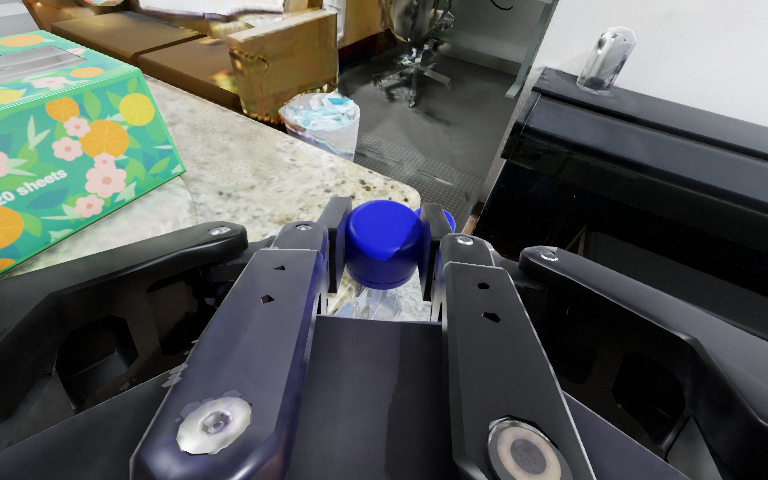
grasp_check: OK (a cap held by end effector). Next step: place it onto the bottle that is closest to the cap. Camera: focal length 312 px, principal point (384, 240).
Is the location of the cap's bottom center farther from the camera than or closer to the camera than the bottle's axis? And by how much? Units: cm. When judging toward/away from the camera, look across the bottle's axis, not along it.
Closer, 0.27 cm
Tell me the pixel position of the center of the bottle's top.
(379, 305)
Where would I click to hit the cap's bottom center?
(380, 259)
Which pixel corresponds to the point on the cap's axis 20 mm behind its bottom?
(385, 223)
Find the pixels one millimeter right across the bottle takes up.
2.0
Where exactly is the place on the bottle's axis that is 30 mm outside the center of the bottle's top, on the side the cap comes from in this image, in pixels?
(384, 269)
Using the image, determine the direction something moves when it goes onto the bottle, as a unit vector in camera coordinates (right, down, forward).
[-0.09, 0.66, 0.74]
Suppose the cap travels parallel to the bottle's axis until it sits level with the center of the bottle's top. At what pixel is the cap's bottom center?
(373, 309)
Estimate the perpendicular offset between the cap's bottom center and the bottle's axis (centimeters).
0.36 cm
